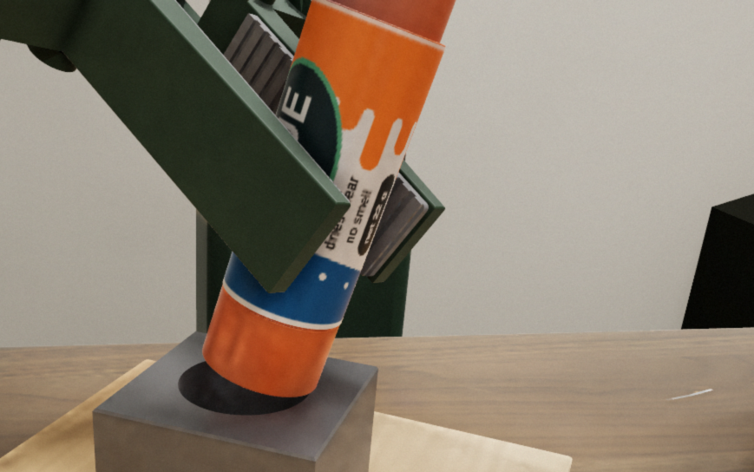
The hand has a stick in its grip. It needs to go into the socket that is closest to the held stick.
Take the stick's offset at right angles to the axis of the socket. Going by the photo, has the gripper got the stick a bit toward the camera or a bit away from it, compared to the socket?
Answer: A bit toward the camera, 2 mm.

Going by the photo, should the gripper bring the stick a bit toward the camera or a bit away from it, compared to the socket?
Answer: A bit away from the camera, 2 mm.

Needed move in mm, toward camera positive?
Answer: -2 mm

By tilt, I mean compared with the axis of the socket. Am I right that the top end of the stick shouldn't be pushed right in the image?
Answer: Yes

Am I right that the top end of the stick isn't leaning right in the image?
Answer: No

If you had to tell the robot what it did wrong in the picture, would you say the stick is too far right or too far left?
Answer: I'd say it's too far right.
